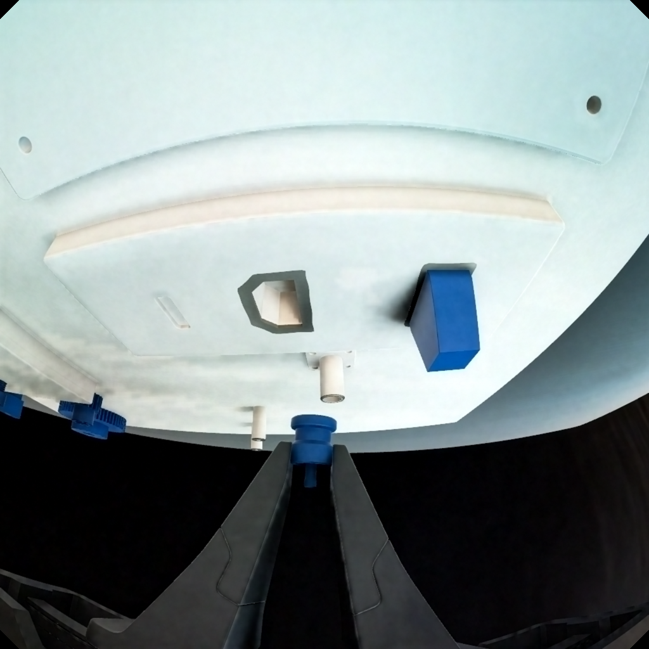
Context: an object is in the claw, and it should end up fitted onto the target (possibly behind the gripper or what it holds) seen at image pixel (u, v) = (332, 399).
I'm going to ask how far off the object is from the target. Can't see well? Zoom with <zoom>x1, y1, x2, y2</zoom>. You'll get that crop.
<zoom>210, 380, 380, 550</zoom>
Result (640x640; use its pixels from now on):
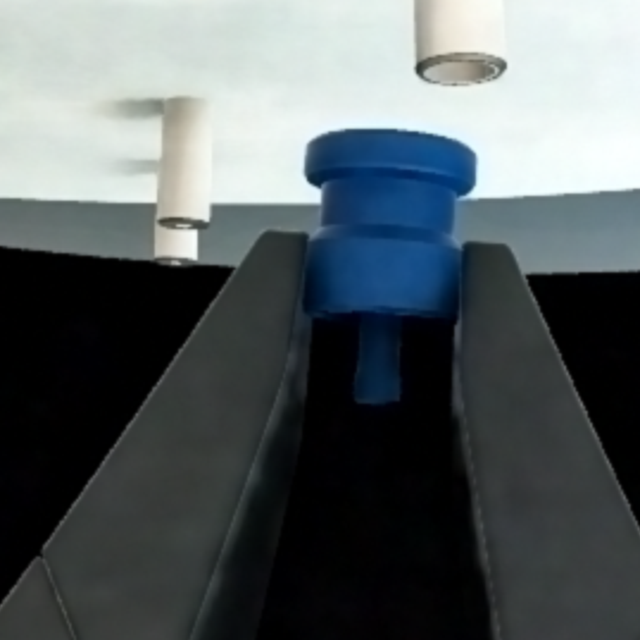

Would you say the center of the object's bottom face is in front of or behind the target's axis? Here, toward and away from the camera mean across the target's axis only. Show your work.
Leading end at (391, 148), target at (461, 73)
Gap along the axis ≈ 8.0 mm
Pushed straight on, it lands at (390, 60)
Its miss has a component of 14.3 px toward the viewer
Scale that way ≈ 3.46 px/mm
Offset = 14.3 / 3.46 = 4.1 mm
Answer: In front

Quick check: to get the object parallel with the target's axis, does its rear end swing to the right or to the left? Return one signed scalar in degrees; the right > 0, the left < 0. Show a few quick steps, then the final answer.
Leading end at (391, 148)
20 mm back along its center line: (377, 380)
If it were straight, that would be at (396, 381)
The difference has a component of 19.5 px to the left
At about 12.41 px/mm, that's 19.5 / 12.41 = 1.6 mm
Its rear end leans asin(1.6 / 20) = 5° that way, so its leading end points to the right
Answer: 5

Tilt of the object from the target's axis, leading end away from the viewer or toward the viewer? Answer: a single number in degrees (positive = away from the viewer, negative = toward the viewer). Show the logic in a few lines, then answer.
If it were straight, the object would be seen about 76° from end-on
It's seen about 76° from end-on
Its rear end leans 76 - 76 = 0°
Answer: 0
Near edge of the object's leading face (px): (388, 125)
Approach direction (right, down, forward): [-0.03, -0.85, 0.53]
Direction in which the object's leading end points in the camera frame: [0.05, -0.85, 0.53]
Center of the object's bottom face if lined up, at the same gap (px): (464, 157)
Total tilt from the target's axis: 5°
